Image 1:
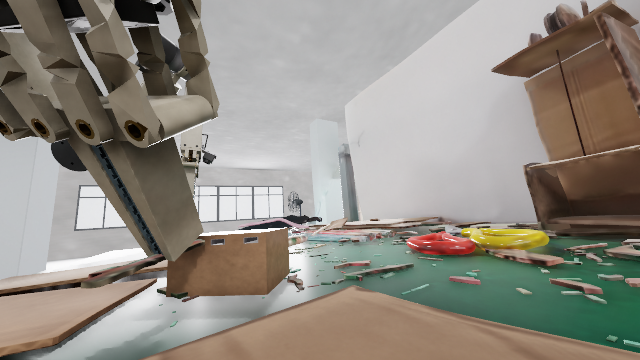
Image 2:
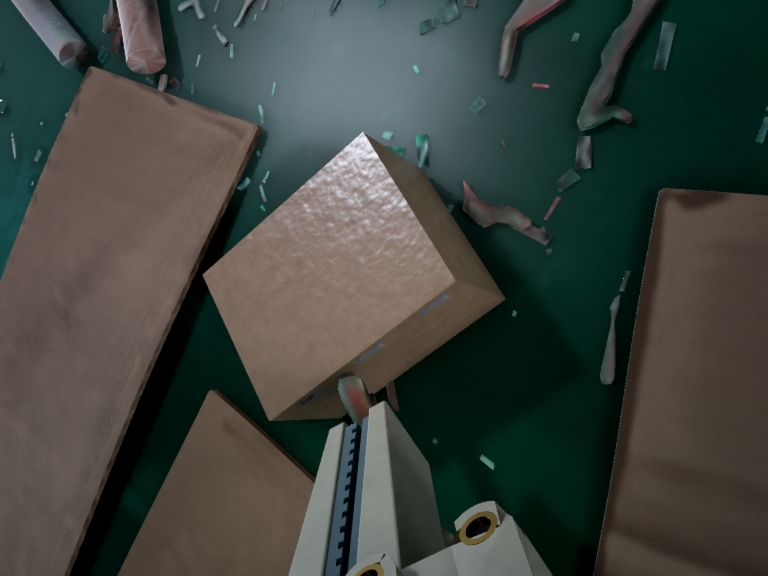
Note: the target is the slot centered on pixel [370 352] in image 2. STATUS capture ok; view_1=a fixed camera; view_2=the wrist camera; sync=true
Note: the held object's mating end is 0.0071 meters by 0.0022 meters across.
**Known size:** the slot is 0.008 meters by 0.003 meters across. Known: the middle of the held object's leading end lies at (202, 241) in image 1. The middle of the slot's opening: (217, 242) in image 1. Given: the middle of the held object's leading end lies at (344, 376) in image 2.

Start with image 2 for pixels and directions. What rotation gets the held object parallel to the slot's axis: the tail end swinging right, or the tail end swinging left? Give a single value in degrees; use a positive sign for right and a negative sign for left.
-1
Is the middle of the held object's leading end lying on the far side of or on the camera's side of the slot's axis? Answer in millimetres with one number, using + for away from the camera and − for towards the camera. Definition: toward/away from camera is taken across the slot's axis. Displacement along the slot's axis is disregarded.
2.8
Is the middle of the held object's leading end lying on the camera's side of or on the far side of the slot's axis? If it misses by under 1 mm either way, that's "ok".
far side
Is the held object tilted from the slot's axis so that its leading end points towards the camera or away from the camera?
towards
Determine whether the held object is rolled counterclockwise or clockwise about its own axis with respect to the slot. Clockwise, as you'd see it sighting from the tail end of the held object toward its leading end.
clockwise
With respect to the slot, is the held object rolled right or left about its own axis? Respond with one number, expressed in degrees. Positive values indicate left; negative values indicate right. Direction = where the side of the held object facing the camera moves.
-10
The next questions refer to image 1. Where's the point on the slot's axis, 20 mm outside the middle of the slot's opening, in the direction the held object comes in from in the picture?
(194, 246)
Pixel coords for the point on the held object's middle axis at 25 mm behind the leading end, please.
(166, 254)
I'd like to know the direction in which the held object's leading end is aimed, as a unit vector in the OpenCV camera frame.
[0.16, 0.02, 0.99]
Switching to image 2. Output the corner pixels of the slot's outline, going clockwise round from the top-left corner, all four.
(355, 361), (379, 343), (385, 344), (361, 362)
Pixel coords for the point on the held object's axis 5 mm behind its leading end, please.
(354, 393)
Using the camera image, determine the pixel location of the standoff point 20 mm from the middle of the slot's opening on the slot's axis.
(408, 424)
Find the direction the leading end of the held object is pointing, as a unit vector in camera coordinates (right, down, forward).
[-0.49, -0.84, 0.25]
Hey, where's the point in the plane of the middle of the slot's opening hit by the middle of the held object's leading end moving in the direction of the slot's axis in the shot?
(342, 372)
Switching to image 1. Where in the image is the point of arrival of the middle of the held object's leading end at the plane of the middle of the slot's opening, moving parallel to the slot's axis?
(204, 240)
